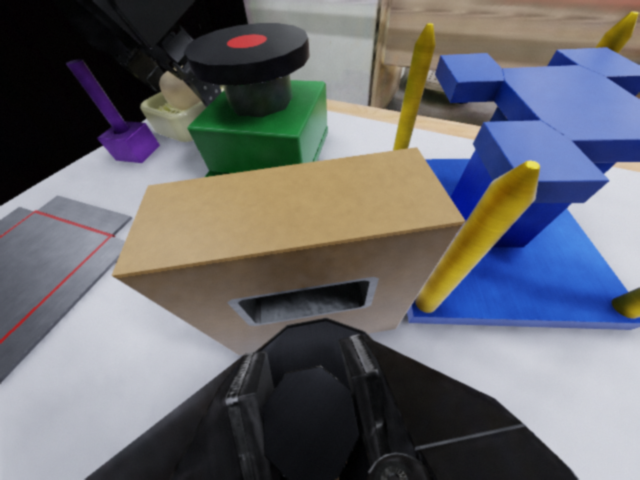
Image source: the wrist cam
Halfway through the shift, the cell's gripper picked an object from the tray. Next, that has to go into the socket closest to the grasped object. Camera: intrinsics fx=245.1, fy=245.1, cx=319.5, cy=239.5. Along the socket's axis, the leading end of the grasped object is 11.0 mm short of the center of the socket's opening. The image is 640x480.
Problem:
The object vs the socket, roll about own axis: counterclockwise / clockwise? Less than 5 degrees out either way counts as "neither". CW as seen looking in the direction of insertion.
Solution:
neither

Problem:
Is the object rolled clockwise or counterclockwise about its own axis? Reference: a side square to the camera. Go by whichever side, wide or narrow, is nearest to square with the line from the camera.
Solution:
Counterclockwise

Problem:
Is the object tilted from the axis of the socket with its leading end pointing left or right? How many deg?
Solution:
Left, 1.4 degrees

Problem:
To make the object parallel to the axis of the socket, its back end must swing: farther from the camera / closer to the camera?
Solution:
Closer
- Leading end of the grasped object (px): [310, 328]
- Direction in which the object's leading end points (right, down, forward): [-0.17, -0.83, 0.53]
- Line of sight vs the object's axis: 77.2 degrees
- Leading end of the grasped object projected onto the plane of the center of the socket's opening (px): [307, 304]
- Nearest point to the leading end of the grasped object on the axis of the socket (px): [310, 328]
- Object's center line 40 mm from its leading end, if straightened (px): [324, 448]
